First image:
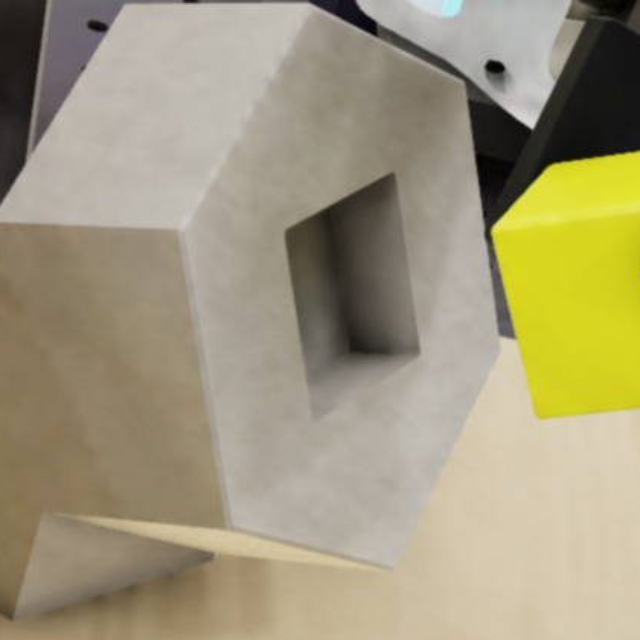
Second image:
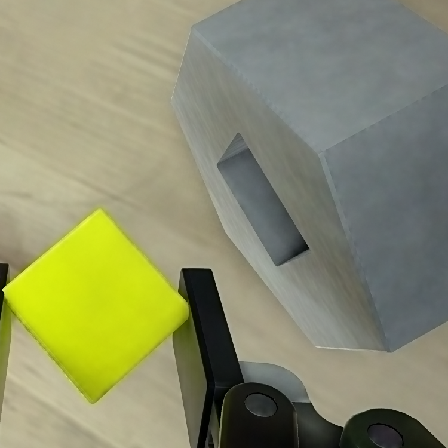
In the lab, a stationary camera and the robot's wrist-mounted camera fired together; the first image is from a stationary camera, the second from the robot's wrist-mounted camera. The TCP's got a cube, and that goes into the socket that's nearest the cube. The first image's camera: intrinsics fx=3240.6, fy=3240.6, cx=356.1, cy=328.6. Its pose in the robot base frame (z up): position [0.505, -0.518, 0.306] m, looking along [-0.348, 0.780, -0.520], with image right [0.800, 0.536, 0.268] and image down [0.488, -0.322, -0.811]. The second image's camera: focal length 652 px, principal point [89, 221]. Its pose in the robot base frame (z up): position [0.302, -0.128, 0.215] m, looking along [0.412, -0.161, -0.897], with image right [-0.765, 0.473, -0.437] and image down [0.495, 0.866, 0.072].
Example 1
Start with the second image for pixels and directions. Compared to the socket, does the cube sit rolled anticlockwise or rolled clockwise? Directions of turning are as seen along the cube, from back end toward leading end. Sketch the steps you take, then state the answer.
Across its leading end, its midline runs from [97, 222] to [184, 318]
Matched to the socket, that would run from [97, 221] to [183, 319]
So it's rolled about 2° anticlockwise
Answer: anticlockwise

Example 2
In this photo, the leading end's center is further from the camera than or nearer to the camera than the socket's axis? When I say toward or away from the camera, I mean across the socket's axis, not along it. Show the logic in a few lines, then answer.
The second image: leading end at [140, 269], socket at [258, 204]
The first image: leading end at [541, 290], socket at [354, 295]
Let g be the gap along the axis, d the offset away from the second image's camera, and s the offset downward in the second image
s ≈ 0.2 mm
In the second image it looks 30.6 mm out along the axis: 0.96 g + 0.29 d = 30.6
In the first image it looks -2.1 mm across the axis (down is positive): 0.96 d - 0.28 s = -2.1
Solving: g = 32.5 mm, d = -2.1 mm
Answer: nearer

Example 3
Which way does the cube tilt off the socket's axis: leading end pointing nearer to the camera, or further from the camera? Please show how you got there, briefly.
If it were straight, the cube would be seen about 85° from end-on
It's seen about 79° from end-on
Its back end leans 85 - 79 = 6° nearer to the camera, so its leading end points further from the camera
Answer: further

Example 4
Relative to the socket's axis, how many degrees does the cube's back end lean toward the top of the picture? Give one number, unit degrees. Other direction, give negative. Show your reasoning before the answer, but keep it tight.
Leading end at [140, 269]
20 mm back along its center line: [75, 326]
If it were straight, that would be at [64, 310]
The difference has a component of 18.9 px toward the bottom of the picture
At about 4.4 px/mm, that's 18.9 / 4.4 = 4.3 mm
Its back end leans asin(4.3 / 20) = 12° that way, so its leading end points toward the top of the picture
Answer: -12
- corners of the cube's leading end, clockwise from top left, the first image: [548, 162], [591, 347], [534, 422], [488, 228]
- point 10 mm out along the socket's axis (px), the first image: [410, 298]
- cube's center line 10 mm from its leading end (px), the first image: [607, 281]
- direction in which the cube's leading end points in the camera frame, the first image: [-0.91, 0.11, 0.39]
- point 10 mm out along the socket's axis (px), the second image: [222, 224]
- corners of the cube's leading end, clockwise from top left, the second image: [100, 205], [196, 311], [174, 324], [95, 236]
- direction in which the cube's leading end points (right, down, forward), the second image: [0.75, -0.63, 0.19]
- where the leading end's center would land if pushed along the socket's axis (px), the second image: [261, 204]
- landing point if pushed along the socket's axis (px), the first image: [353, 281]
